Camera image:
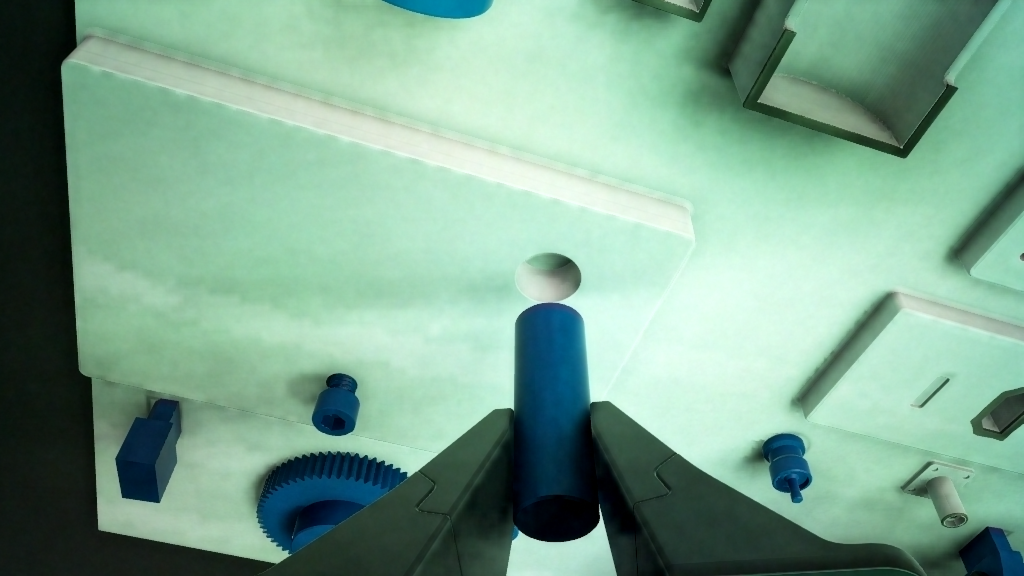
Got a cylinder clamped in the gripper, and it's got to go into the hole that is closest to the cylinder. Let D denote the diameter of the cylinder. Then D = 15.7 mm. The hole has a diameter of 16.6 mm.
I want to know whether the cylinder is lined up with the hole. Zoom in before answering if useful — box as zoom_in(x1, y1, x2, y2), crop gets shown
zoom_in(330, 20, 850, 540)
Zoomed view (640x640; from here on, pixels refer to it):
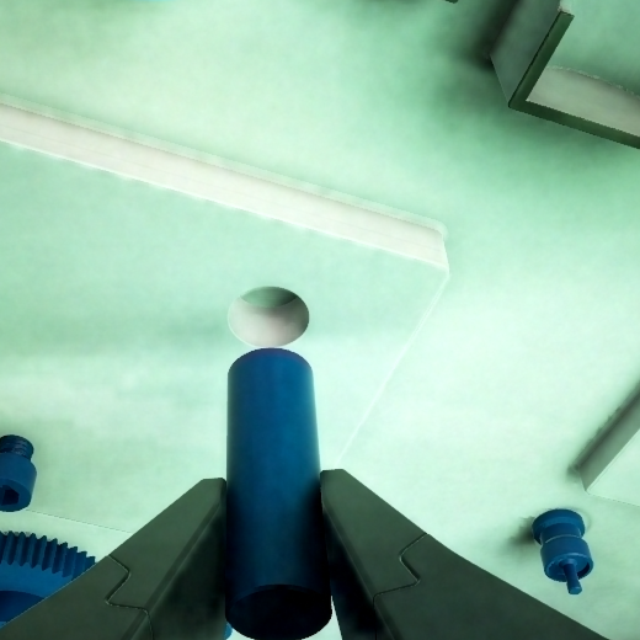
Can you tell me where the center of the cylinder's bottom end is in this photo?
[270, 376]
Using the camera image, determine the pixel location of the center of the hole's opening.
[268, 318]
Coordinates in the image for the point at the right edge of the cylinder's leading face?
[313, 375]
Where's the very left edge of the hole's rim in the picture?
[228, 318]
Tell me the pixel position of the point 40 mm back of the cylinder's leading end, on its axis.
[276, 564]
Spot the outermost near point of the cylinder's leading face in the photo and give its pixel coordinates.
[270, 345]
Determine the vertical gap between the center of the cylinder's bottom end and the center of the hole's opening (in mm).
27.4 mm
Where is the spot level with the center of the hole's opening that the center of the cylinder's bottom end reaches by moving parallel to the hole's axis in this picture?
[270, 283]
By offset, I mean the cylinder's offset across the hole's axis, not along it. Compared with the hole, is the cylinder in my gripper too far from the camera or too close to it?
It's too close to the camera.
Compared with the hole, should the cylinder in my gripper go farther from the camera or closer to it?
It should go farther from the camera.
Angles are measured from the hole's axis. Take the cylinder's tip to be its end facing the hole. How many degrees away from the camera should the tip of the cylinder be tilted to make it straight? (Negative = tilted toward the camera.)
2°
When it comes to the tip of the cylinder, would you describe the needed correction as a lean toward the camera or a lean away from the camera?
Away
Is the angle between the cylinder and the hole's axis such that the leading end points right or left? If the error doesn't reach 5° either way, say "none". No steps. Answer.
none
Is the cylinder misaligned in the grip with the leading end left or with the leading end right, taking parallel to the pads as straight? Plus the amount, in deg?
0°
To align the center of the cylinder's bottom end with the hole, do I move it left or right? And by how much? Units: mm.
left, 0.3 mm
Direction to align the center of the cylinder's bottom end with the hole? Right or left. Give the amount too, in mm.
left, 0.3 mm
